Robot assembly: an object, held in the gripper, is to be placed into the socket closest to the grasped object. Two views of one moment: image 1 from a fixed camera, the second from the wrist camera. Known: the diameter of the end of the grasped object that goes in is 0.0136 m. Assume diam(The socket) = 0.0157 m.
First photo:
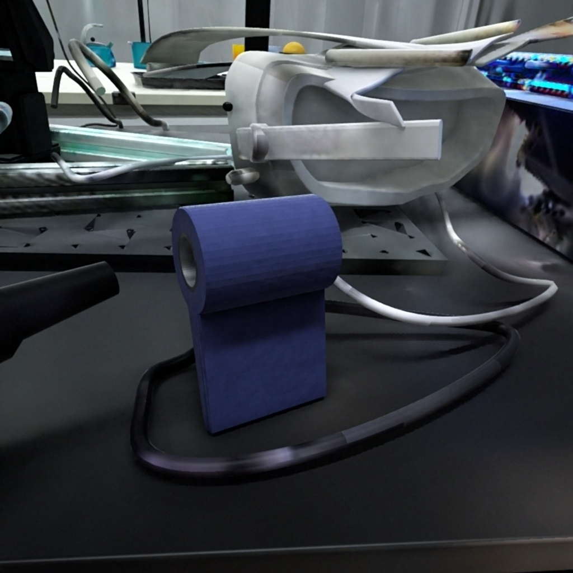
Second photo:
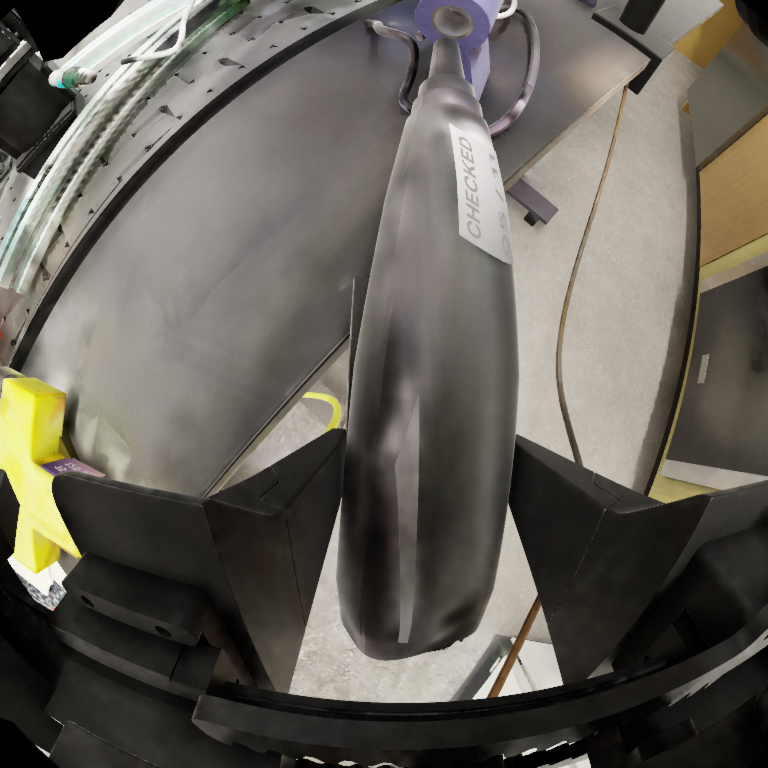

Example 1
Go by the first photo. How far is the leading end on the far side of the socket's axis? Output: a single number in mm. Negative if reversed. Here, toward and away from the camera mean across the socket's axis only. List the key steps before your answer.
The first photo: leading end at (110, 278), socket at (187, 261)
The second photo: leading end at (446, 46), socket at (451, 22)
Let g be the gap along the axis, d the offset away from the first photo's camera, and s the offset downward in the first photo
s ≈ 1.2 mm
In the first photo it looks 21.6 mm out along the axis: 0.96 g + 0.27 d = 21.6
In the second photo it looks 3.0 mm across the axis (right is positive): -0.71 d + 0.7 s = 3.0
Solving: g = 23.4 mm, d = -3.0 mm
Answer: -3.0

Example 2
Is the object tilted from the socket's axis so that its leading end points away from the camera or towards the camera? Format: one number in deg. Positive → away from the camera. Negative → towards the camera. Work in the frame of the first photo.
11

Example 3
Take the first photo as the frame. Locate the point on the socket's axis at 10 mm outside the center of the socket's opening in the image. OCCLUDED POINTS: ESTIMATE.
(155, 266)

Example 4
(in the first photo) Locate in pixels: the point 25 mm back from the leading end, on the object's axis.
(16, 313)

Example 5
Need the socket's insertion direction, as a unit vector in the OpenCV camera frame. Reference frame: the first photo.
[0.87, -0.17, 0.45]

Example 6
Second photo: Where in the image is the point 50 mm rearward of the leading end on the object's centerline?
(446, 134)

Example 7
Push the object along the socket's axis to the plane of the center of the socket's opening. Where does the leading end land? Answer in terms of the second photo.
(459, 23)

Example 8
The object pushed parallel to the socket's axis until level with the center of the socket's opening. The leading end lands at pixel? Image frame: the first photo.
(190, 265)

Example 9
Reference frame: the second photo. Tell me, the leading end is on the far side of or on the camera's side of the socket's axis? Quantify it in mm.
camera's side, 1.2 mm

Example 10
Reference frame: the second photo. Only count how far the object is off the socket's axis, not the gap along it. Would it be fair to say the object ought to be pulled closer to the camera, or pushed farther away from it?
pushed

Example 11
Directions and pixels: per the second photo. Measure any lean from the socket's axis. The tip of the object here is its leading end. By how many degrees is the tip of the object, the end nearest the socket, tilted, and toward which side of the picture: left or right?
16° to the left

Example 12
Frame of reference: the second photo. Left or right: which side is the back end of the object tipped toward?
Right
